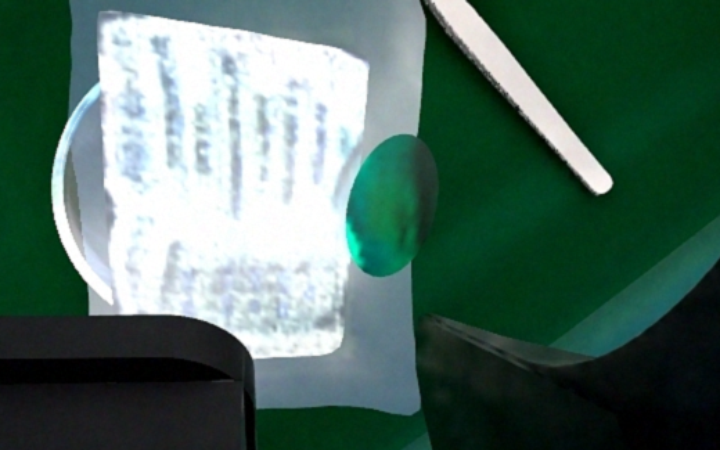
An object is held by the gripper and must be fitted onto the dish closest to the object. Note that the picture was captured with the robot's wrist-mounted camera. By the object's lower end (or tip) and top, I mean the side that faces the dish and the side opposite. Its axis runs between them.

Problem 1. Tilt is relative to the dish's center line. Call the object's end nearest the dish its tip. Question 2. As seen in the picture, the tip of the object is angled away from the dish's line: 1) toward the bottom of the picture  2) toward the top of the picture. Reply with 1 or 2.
2
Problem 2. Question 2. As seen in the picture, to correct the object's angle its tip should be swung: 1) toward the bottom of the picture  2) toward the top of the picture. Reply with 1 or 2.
1
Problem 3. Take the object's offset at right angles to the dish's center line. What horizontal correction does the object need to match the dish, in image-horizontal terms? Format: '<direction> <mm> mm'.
left 13.8 mm
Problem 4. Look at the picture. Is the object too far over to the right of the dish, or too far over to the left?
right
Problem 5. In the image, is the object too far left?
No
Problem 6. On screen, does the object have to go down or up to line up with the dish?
Down
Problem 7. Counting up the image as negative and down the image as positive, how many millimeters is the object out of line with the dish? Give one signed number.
-1.3 mm
